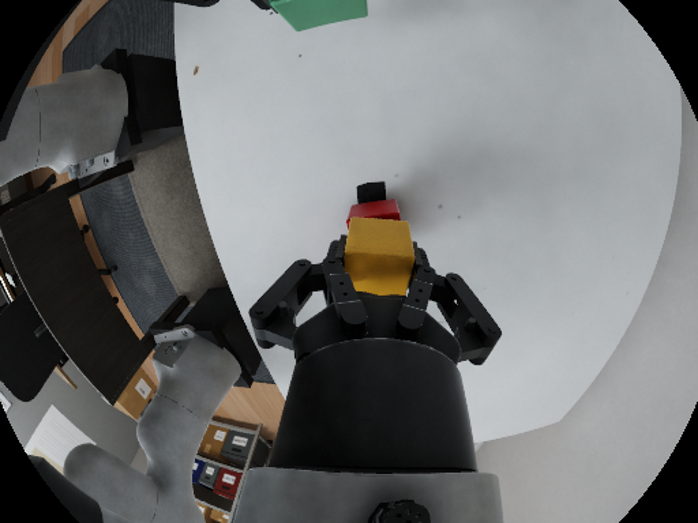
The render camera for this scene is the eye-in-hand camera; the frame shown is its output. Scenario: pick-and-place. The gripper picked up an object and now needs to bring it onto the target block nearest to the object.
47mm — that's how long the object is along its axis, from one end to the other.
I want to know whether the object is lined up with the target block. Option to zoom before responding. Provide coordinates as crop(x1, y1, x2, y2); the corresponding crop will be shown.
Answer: crop(290, 170, 430, 310)
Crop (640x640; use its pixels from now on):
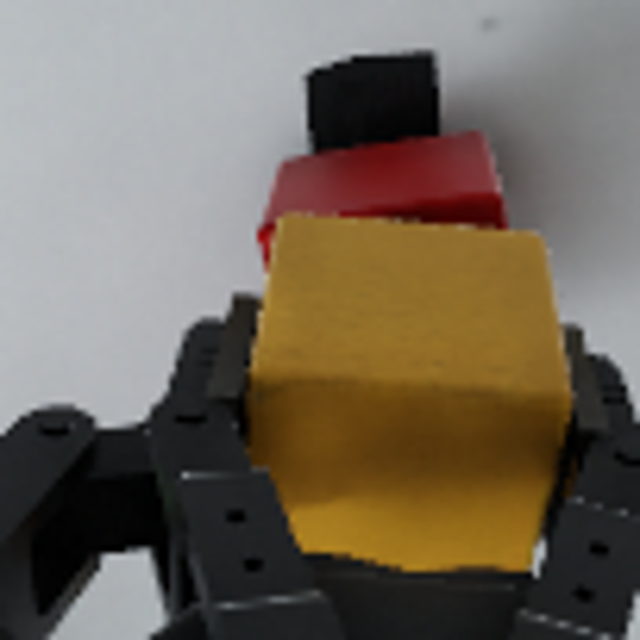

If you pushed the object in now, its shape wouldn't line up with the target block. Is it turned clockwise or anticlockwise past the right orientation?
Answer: It's turned clockwise past it.

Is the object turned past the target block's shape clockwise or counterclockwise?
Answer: clockwise

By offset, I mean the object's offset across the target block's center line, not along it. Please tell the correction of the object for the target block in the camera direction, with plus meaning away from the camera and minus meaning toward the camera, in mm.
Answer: +3.6 mm

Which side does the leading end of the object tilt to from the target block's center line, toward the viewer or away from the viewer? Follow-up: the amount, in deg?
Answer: 11° toward

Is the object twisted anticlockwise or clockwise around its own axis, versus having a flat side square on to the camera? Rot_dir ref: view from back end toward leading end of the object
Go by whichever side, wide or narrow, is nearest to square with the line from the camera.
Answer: clockwise

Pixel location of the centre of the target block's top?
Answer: [397, 325]

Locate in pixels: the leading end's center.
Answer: [401, 325]

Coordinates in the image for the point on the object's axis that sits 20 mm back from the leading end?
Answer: [400, 393]

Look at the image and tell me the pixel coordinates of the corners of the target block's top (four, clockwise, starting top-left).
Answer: [255, 230], [502, 195], [528, 415], [301, 444]

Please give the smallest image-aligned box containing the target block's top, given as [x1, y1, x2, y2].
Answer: [255, 195, 528, 444]

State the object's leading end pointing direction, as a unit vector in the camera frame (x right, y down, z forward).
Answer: [0.10, -0.65, 0.76]

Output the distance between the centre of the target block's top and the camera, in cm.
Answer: 22.9 cm

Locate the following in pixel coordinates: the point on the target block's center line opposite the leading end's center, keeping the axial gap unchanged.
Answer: [397, 343]

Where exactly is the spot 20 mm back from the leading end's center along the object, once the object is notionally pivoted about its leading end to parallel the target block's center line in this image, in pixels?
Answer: [401, 374]

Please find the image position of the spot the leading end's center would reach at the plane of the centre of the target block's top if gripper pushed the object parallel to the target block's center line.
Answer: [401, 308]
